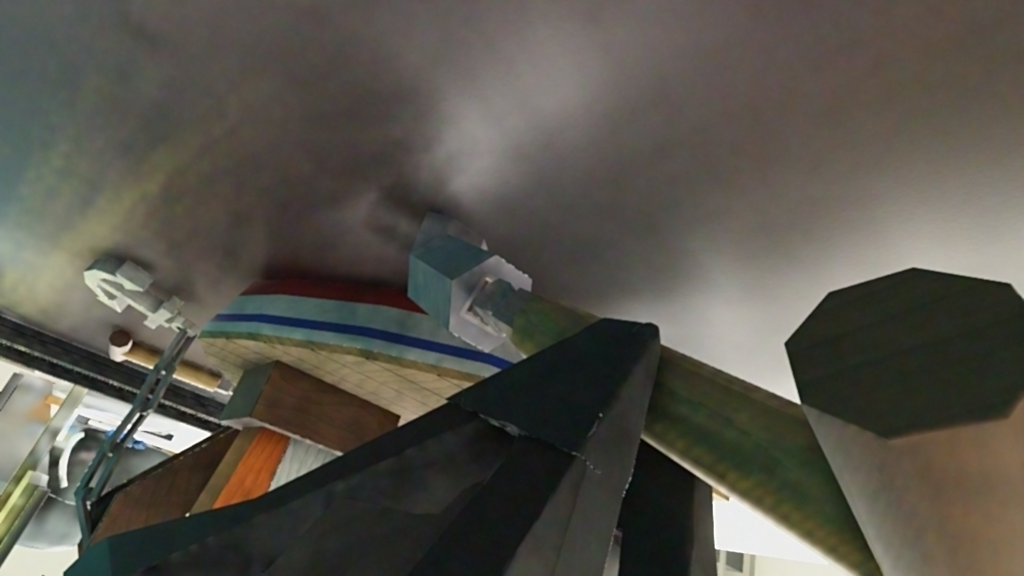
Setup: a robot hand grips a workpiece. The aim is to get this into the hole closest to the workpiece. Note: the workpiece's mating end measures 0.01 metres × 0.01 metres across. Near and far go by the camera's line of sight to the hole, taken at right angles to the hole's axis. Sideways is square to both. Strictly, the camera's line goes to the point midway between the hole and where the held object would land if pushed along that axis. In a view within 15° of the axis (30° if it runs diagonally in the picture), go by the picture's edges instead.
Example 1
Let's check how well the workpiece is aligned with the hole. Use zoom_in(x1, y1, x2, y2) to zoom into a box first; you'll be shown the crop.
zoom_in(420, 230, 590, 400)
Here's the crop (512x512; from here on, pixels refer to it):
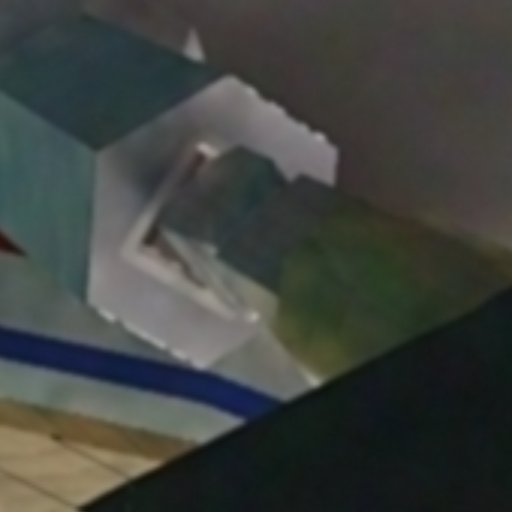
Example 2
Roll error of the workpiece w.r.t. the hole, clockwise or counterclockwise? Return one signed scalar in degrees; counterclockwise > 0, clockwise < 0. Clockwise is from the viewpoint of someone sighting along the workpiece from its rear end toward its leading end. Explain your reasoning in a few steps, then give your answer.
Across its leading end, its midline runs from [175, 246] to [245, 180]
Matched to the hole, that would run from [186, 255] to [236, 171]
So it's rolled about 18° clockwise
=> -18
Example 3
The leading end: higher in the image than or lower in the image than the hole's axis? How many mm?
higher, 0.6 mm
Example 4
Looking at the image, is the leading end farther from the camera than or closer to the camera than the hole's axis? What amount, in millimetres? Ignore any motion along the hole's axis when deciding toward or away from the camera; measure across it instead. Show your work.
Leading end at [211, 213], hole at [215, 224]
Gap along the axis ≈ 2.9 mm
Pushed straight in, it lands at [198, 205]
Its miss has a component of 24.7 px closer to the camera
Scale that way ≈ 9.93 px/mm
Offset = 24.7 / 9.93 = 2.5 mm
=> closer, 2.5 mm
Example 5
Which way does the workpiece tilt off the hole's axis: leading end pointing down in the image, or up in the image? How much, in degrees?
down, 1°
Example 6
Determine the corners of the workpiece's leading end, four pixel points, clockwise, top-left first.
[147, 212], [219, 146], [271, 214], [203, 280]
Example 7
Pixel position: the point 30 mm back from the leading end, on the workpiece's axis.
[388, 310]
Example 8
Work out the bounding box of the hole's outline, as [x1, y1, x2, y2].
[134, 141, 293, 305]
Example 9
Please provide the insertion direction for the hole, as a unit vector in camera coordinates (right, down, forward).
[-0.44, -0.23, 0.87]
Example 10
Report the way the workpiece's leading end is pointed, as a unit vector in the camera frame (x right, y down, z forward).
[-0.46, -0.21, 0.86]
